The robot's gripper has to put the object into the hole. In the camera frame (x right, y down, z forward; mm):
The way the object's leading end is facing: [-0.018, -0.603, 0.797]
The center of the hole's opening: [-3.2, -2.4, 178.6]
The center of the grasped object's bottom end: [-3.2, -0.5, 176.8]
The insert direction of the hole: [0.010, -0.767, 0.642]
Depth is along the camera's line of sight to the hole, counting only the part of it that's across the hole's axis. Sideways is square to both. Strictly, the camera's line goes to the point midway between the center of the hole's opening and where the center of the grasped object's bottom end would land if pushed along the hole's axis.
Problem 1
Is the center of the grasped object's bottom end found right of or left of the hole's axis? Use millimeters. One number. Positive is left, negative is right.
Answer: 0
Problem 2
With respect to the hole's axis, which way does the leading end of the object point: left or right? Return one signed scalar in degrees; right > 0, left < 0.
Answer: -1
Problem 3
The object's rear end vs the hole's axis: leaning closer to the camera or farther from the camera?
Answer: Closer
